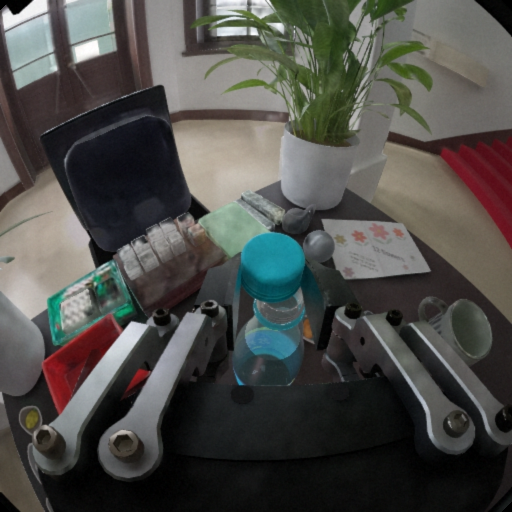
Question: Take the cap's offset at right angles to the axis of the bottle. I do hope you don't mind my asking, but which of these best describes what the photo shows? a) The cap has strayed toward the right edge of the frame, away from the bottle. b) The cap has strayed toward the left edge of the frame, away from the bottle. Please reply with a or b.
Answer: b
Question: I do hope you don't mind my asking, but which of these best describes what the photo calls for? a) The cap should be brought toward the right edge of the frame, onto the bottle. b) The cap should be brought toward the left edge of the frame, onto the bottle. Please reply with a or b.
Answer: a
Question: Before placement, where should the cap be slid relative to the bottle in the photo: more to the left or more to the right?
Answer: It should be slid more to the right.
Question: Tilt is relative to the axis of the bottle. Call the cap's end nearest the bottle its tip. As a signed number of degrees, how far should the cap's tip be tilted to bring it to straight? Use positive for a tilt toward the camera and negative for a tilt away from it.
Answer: +3°
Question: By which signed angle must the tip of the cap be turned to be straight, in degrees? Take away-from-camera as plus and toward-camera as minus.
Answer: -3°
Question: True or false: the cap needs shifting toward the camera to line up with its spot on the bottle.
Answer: True
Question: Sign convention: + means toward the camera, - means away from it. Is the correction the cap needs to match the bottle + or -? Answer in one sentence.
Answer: The correction is +.
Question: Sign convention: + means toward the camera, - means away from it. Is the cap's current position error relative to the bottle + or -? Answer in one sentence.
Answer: The error is -.
